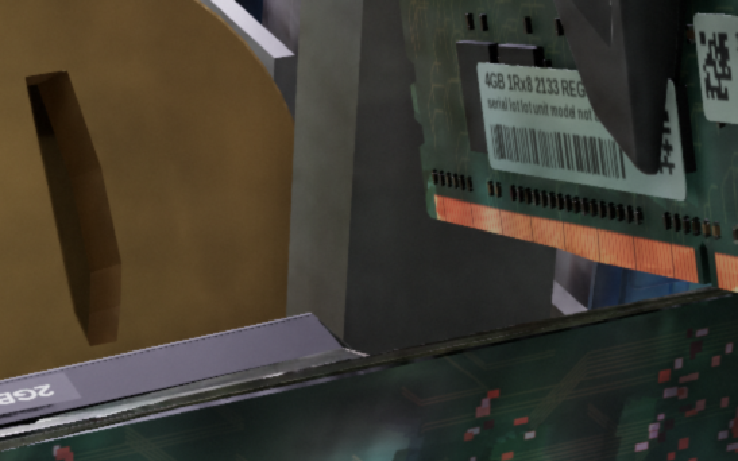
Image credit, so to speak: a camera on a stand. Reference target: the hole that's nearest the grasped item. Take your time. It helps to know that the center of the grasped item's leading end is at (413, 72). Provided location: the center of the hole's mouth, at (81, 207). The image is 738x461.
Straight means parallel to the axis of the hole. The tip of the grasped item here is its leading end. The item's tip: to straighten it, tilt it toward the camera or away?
Toward, by 9°.

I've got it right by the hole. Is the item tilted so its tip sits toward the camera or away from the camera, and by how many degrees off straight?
Tip away from the camera, 9°
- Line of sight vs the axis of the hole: 21 degrees
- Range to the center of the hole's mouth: 46.4 cm
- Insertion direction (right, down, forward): [-0.33, 0.06, 0.94]

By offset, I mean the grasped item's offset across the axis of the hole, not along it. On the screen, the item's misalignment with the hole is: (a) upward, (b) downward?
(a) upward
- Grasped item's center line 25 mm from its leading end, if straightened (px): (523, 32)
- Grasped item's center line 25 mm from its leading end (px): (498, 81)
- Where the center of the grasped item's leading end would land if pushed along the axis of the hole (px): (95, 189)
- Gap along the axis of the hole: 96.4 mm

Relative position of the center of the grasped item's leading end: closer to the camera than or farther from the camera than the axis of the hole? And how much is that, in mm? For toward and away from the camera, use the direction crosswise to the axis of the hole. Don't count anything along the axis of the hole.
2.8 mm farther

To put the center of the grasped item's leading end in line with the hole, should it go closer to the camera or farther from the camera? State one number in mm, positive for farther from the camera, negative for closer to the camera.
-2.8
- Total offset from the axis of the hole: 3.2 mm
